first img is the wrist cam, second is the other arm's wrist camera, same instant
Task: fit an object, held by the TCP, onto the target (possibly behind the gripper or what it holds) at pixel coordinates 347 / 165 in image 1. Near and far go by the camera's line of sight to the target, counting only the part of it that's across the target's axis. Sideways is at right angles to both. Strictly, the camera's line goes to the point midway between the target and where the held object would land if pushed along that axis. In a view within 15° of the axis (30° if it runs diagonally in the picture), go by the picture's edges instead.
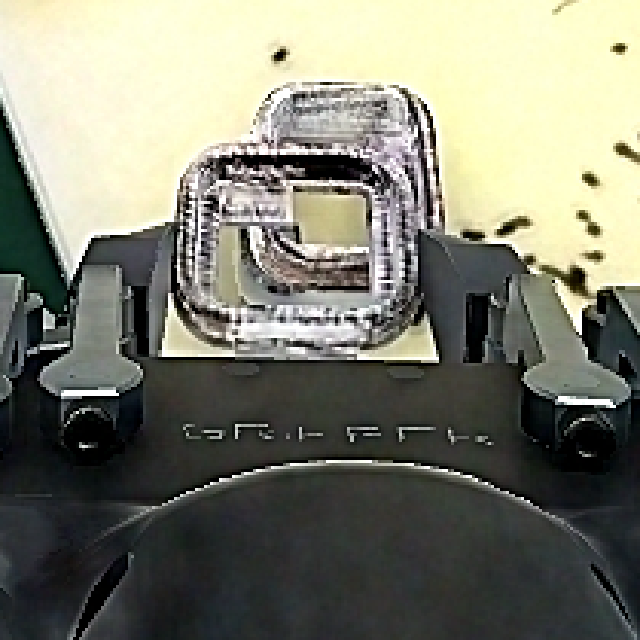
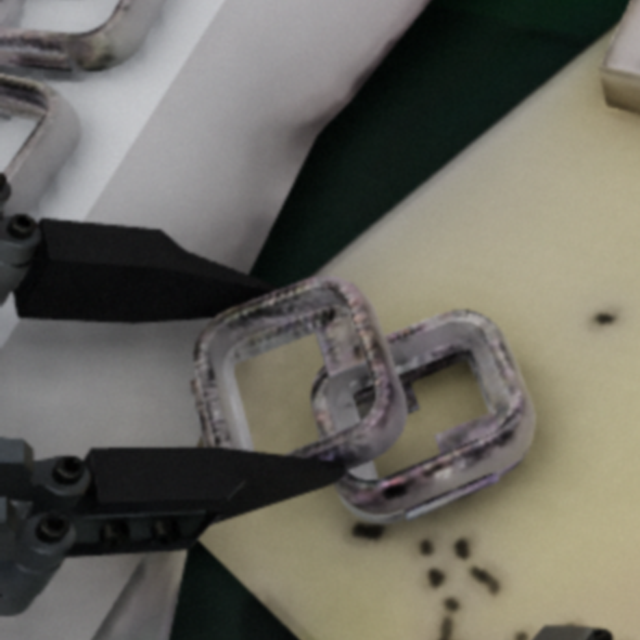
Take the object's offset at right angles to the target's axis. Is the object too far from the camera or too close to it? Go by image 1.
Too close to the camera, by 24.8 mm.
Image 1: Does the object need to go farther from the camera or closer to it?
Farther from the camera, by 24.8 mm.
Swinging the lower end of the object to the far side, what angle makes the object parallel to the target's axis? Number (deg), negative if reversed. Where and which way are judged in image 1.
-1
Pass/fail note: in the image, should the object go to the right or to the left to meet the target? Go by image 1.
To the right
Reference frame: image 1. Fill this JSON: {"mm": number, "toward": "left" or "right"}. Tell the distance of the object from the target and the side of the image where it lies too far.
{"mm": 9.3, "toward": "left"}
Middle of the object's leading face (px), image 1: (294, 254)
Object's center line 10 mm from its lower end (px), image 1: (296, 231)
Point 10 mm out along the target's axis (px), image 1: (351, 139)
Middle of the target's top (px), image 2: (416, 397)
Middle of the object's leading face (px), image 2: (307, 392)
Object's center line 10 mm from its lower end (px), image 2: (293, 374)
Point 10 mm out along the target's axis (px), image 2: (406, 378)
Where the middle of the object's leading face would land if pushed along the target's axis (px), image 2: (308, 394)
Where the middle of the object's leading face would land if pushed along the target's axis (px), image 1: (294, 258)
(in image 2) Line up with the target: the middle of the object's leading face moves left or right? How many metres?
Right, 0.0207 m
